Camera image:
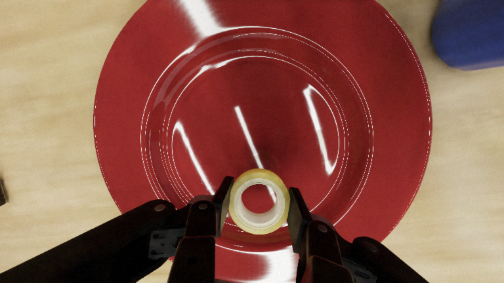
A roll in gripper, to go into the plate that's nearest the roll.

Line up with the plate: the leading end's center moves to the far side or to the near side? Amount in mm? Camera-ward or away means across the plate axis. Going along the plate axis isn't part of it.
28 mm to the near side

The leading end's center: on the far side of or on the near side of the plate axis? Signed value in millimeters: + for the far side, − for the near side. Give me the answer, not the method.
28

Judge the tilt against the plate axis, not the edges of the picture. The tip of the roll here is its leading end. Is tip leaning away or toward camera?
away

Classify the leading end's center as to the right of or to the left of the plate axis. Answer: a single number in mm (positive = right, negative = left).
9

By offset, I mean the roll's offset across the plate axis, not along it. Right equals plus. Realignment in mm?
-9 mm

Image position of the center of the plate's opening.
(251, 158)

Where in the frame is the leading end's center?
(258, 196)

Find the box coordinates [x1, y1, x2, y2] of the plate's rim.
[134, 17, 380, 257]

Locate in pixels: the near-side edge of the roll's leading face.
(261, 168)

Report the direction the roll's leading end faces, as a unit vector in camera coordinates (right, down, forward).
[0.03, -0.02, 1.00]

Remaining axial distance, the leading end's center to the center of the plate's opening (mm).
Unclear at this size: probably 0 to 12 mm. A closer look would help.

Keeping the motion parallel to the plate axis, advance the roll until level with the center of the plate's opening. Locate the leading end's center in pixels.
(259, 190)

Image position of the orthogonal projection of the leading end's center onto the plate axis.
(250, 161)
